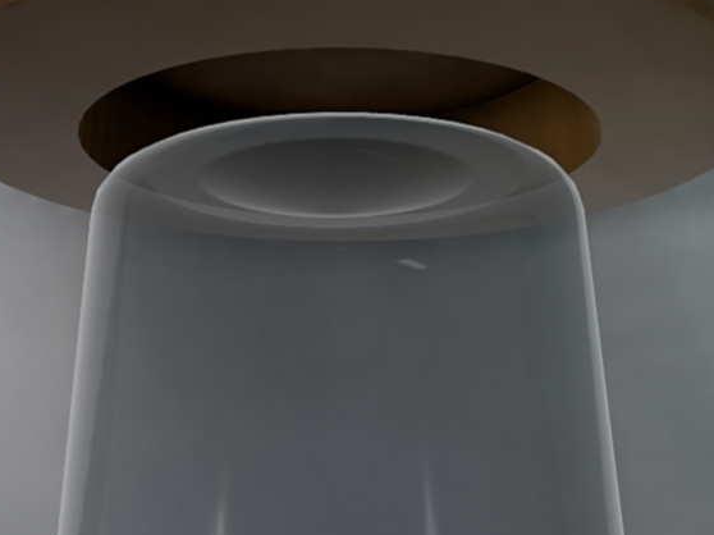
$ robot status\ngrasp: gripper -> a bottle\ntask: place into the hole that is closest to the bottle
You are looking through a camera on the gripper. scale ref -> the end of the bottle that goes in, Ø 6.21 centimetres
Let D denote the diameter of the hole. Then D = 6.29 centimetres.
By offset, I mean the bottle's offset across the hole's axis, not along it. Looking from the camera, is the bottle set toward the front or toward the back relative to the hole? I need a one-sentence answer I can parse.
It is set toward the back.
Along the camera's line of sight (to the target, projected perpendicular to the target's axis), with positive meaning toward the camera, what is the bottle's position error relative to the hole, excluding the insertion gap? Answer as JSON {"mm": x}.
{"mm": -8.0}
